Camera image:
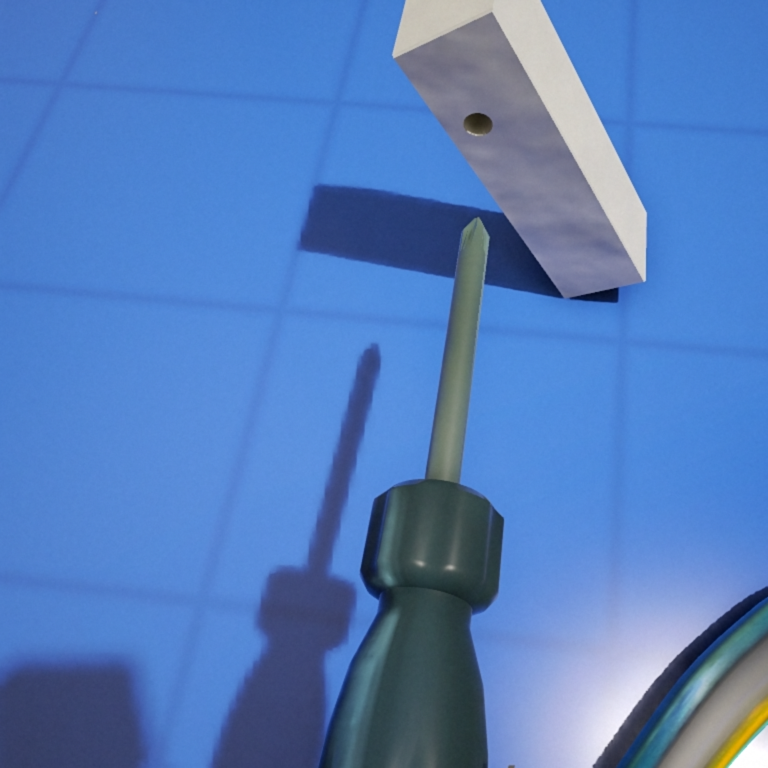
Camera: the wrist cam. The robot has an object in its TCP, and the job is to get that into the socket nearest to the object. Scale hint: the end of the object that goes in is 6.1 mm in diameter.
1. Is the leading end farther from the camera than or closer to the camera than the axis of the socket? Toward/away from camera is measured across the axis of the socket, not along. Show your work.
Leading end at (477, 219), socket at (477, 124)
Gap along the axis ≈ 28.0 mm
Pushed straight in, it lands at (490, 128)
Its miss has a component of 2.0 px farther from the camera
Scale that way ≈ 3.3 px/mm
Offset = 2.0 / 3.3 = 0.6 mm
So: Farther
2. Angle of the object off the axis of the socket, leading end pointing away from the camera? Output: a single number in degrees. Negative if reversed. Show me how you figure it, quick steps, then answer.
If it were straight, the object would be seen about 49° from end-on
It's seen about 43° from end-on
Its tail end leans 49 - 43 = 6° closer to the camera, so its leading end points farther from the camera
So: 6
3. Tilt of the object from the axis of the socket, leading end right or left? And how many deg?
1 degree left
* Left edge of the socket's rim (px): (463, 122)
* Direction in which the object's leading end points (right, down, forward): [0.16, -0.82, 0.55]
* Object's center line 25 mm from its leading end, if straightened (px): (463, 313)
